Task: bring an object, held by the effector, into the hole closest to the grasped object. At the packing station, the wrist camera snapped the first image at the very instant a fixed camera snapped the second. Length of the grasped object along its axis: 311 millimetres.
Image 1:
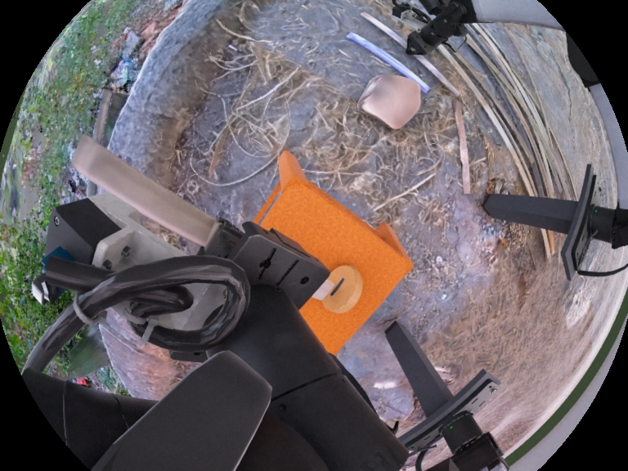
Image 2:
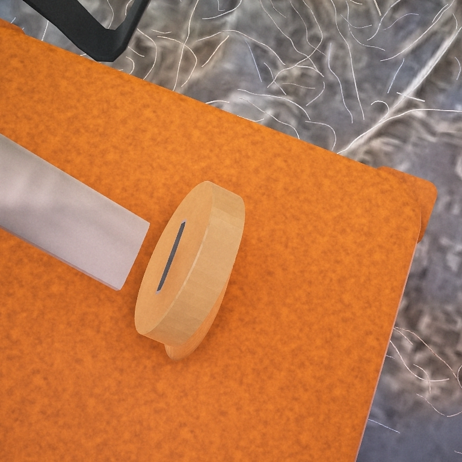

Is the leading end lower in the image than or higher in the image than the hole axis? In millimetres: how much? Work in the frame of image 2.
lower, 6 mm
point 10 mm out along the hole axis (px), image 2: (149, 245)
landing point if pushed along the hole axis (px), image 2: (171, 273)
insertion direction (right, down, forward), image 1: [0.76, 0.46, 0.46]
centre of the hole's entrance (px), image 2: (171, 255)
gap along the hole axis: 16 mm
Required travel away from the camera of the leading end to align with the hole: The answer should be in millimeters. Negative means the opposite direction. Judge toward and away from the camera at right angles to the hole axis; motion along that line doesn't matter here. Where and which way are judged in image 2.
+10
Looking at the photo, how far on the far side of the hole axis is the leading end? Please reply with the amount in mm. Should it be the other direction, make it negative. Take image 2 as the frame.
-10
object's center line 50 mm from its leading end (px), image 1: (300, 279)
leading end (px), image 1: (327, 291)
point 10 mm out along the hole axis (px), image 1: (332, 284)
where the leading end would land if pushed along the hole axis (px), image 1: (335, 295)
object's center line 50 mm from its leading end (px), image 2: (16, 187)
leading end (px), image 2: (134, 256)
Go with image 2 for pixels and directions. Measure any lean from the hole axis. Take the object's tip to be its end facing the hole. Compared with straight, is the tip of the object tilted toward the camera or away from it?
The tip is tilted 7.2° away from the camera.
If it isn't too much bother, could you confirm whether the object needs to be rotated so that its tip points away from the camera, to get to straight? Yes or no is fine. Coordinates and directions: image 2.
No
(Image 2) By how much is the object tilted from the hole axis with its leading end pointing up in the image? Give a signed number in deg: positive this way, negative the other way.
-5.9
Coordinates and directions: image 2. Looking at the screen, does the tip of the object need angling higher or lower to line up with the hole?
Higher
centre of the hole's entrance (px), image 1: (337, 287)
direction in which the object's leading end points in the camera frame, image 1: [0.66, 0.45, 0.60]
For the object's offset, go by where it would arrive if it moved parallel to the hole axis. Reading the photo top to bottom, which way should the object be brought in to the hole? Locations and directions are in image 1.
Toward the top
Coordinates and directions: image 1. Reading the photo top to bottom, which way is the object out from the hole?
Toward the bottom
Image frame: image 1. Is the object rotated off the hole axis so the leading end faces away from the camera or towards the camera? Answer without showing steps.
away
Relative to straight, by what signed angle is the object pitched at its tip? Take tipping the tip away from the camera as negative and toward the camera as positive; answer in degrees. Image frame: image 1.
-9.3°
